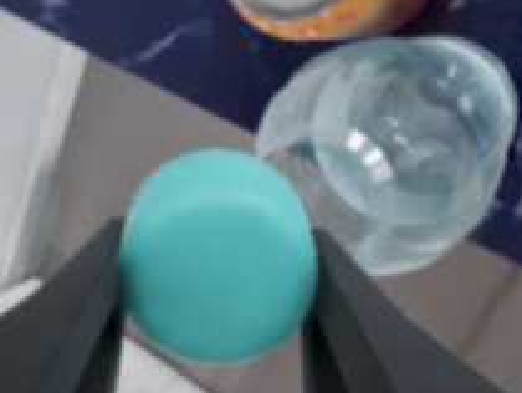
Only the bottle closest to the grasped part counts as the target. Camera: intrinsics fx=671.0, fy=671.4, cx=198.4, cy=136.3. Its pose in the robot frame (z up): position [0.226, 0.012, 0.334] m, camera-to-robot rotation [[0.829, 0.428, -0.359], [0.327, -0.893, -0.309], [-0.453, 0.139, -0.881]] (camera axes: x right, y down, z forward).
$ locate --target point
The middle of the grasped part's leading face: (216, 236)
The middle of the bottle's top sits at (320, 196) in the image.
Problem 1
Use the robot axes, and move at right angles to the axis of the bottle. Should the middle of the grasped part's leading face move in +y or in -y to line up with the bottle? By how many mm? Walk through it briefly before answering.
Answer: Move right ≈ 7.9 mm, along [0.93, 0.37, 0.00]
Move down in the image ≈ -0.2 mm, along [0.37, -0.93, 0.00]
y: 7.9 × 0.37 + -0.2 × -0.93 = 3.1 mm
So: 3.1 mm +y
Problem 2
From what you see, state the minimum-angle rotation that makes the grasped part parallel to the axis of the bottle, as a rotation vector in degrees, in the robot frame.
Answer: [2, -27, 0]
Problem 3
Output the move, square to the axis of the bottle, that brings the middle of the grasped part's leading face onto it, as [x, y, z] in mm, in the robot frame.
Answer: [7.3, 3.1, 0.0]
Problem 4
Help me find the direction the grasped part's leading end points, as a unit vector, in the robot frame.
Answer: [-0.45, -0.04, -0.89]
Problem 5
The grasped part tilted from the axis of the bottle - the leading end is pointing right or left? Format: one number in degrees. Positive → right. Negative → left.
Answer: -26
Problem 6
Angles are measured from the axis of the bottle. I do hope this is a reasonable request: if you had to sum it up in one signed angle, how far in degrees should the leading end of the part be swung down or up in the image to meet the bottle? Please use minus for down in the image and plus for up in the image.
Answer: -7°
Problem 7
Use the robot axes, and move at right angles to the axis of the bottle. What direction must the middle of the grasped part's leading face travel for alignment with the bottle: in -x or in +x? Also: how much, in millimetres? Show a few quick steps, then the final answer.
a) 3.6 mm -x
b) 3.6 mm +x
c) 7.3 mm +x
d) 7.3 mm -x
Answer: Move right ≈ 7.9 mm, along [0.93, 0.37, 0.00]
Move down in the image ≈ -0.2 mm, along [0.37, -0.93, 0.00]
x: 7.9 × 0.93 + -0.2 × 0.37 = 7.3 mm
So: c
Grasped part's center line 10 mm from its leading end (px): (217, 262)
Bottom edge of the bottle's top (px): (318, 268)
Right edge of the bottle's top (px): (397, 205)
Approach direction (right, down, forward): [0.45, -0.14, 0.88]
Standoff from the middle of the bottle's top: 34.6 mm
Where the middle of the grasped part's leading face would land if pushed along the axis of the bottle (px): (284, 193)
